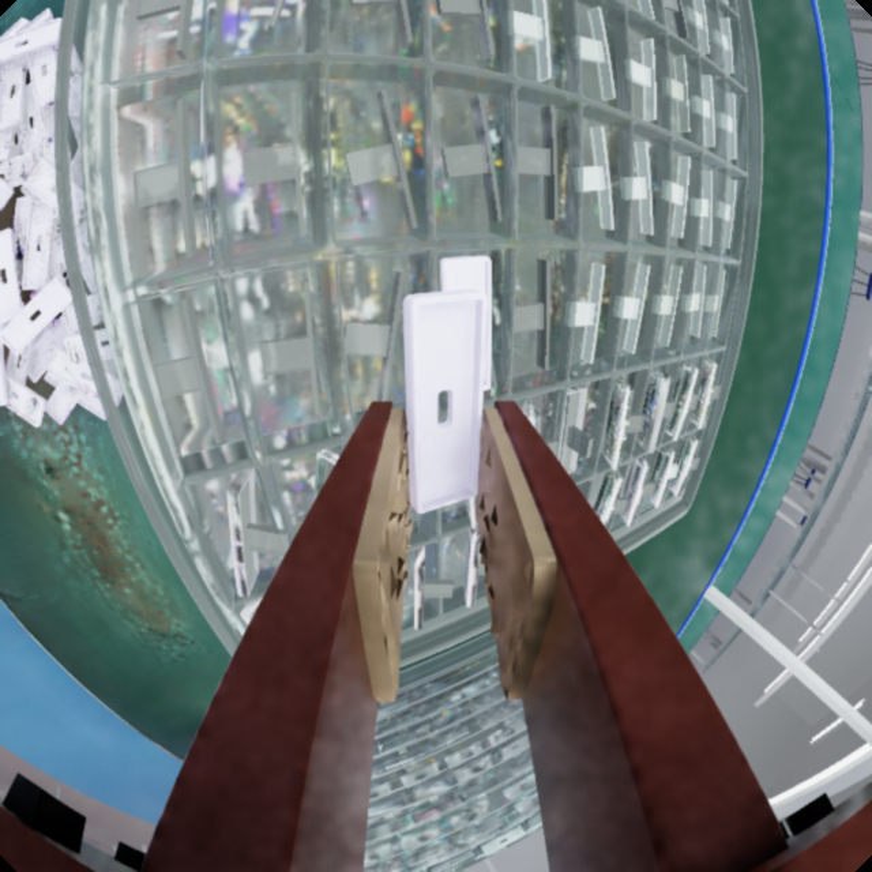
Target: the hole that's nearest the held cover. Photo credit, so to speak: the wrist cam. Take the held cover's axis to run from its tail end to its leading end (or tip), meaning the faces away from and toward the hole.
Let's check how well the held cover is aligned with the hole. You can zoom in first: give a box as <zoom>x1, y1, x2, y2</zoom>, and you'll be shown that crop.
<zoom>260, 140, 640, 520</zoom>
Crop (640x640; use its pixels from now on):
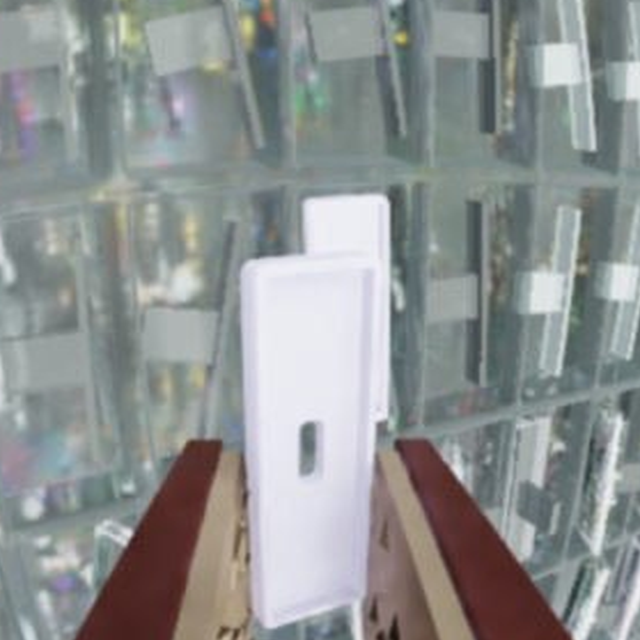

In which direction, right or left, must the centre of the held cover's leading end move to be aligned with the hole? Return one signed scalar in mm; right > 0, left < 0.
4

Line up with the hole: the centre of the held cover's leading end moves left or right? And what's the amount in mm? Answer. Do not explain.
right, 4 mm

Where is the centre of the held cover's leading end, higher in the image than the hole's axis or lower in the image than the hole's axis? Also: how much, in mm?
0 mm
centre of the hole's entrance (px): (218,343)
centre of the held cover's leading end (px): (303,445)
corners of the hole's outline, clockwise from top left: (129,200), (285,186), (292,460), (159,493)
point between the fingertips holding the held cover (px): (308,549)
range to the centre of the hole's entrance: 9.6 cm
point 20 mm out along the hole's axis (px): (282,388)
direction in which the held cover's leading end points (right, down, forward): [-0.45, -0.44, 0.78]
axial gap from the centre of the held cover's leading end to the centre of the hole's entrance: 34 mm
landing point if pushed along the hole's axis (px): (187,350)
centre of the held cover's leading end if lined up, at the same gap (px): (344,434)
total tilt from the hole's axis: 0°
